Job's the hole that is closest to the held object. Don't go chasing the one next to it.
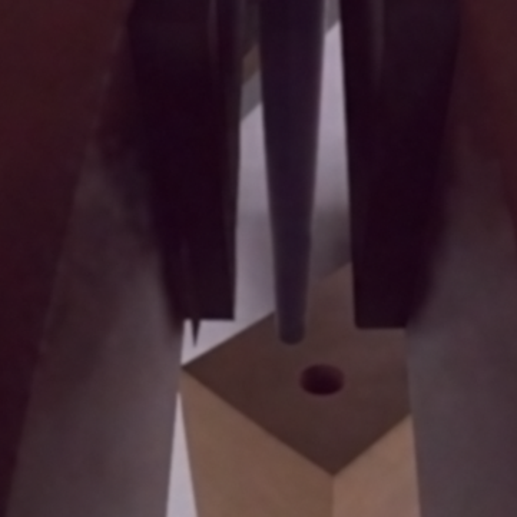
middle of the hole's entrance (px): [322, 379]
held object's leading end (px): [291, 338]
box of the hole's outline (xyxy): [298, 364, 346, 395]
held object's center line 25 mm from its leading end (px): [291, 239]
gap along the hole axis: 12.4 mm
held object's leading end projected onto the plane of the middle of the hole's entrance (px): [292, 395]
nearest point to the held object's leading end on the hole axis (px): [322, 322]

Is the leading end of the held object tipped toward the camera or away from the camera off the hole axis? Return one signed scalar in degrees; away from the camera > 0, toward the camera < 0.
+17.8

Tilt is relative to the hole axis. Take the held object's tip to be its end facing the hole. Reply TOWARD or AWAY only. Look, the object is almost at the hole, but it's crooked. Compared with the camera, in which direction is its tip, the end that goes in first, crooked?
AWAY

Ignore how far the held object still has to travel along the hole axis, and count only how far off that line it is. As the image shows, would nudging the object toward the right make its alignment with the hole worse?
No

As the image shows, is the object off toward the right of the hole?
No

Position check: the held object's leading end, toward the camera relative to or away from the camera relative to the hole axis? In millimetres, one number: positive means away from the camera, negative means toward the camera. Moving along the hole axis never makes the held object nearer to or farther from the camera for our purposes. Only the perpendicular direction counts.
-3.5

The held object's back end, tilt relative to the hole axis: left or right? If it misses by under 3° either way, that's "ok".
ok

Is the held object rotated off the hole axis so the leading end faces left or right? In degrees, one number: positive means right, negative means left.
-0.7
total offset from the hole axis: 5.7 mm
